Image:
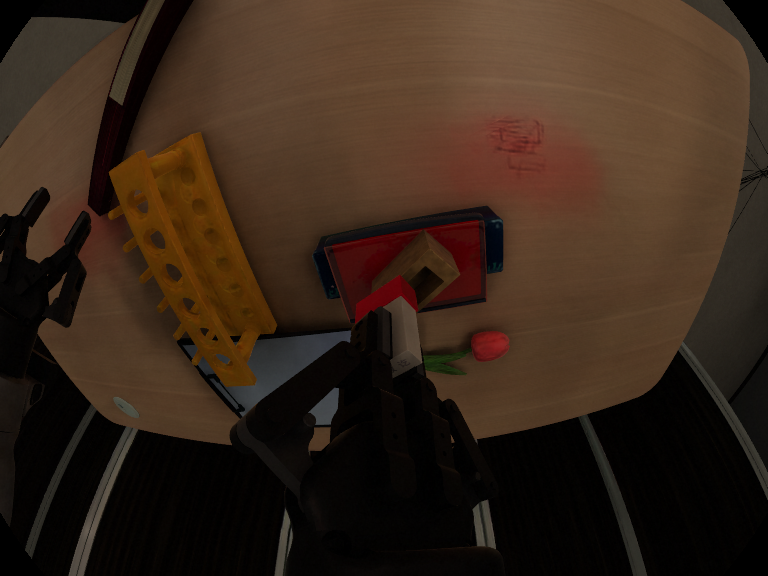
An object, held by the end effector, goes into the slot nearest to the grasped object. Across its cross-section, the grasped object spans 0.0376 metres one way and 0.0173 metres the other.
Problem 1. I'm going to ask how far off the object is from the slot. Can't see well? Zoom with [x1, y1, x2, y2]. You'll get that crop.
[280, 190, 500, 410]
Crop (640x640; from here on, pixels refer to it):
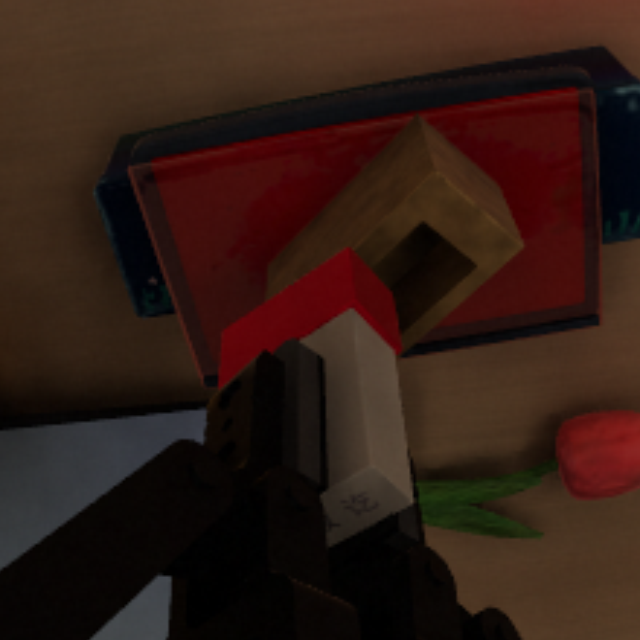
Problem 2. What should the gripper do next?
Roll the object 11° counterclockwise, as seen from its back end. Shift the object 21.0 mm right and 4.7 mm away from the camera. Then slide it straight in.
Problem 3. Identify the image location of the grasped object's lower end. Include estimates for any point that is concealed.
(306, 312)
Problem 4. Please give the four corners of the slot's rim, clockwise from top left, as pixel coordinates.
(311, 325), (422, 220), (478, 265), (367, 364)
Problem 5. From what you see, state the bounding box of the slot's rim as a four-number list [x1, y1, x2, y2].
[311, 220, 478, 364]
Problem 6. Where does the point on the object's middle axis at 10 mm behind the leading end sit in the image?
(307, 338)
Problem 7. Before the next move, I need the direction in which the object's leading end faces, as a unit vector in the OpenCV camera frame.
[-0.02, -0.57, 0.82]
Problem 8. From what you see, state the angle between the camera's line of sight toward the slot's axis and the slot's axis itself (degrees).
35°
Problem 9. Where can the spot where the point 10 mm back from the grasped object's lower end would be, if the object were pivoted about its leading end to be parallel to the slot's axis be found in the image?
(307, 338)
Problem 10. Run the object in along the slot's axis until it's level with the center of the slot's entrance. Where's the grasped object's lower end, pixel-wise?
(306, 288)
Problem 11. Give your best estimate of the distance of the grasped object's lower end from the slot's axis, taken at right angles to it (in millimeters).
21.5 mm
